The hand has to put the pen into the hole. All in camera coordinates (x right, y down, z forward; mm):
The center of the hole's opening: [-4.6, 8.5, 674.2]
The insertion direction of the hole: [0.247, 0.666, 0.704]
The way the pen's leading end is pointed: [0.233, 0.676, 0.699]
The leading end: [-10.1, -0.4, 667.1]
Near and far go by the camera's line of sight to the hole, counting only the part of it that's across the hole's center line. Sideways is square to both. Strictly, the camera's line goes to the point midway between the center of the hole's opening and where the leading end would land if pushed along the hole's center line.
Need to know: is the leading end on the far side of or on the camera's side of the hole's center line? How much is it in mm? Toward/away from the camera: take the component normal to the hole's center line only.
far side, 2.2 mm
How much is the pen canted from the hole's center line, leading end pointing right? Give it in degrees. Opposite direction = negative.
-1
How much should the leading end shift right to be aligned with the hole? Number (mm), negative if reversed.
2.1
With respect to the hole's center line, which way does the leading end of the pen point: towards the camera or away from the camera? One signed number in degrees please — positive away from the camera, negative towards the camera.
0
